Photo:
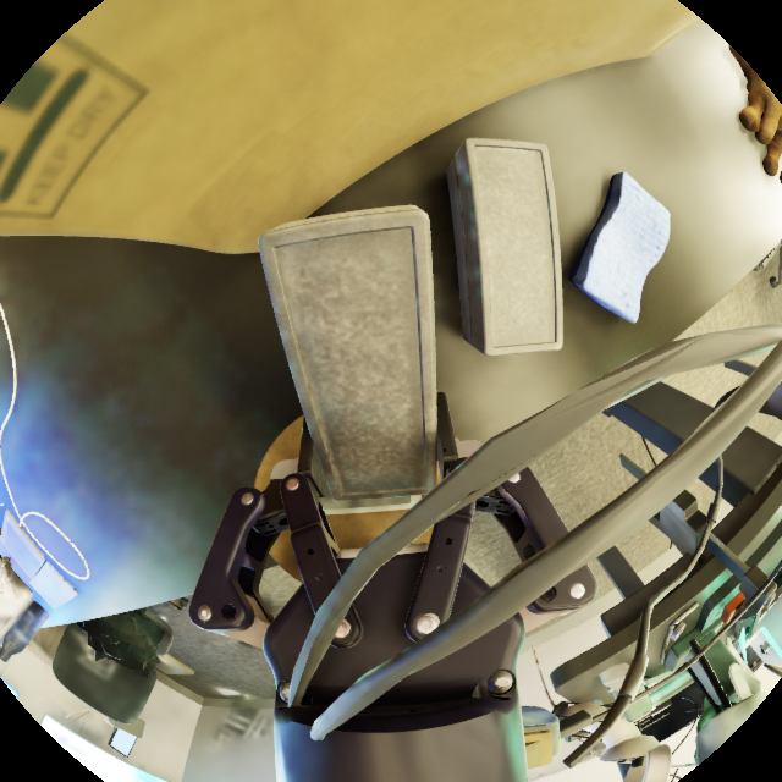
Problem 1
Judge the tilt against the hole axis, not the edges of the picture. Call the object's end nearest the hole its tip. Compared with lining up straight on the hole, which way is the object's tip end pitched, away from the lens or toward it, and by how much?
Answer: Toward the lens, 13.9°

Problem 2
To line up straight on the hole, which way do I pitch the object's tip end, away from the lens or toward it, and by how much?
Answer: Away from the lens, 13.9°

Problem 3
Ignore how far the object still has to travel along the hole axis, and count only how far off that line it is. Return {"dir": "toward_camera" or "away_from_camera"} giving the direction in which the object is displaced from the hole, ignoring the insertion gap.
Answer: {"dir": "toward_camera"}

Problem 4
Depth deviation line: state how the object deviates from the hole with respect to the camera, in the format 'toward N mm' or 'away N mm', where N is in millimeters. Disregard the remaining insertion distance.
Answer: toward 4 mm

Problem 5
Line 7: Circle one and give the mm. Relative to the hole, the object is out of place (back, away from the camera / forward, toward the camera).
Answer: Forward, toward the camera, 4 mm

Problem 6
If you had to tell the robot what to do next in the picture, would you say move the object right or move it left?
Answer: I'd say move it left.

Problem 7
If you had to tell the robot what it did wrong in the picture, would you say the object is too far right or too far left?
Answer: I'd say it's too far right.
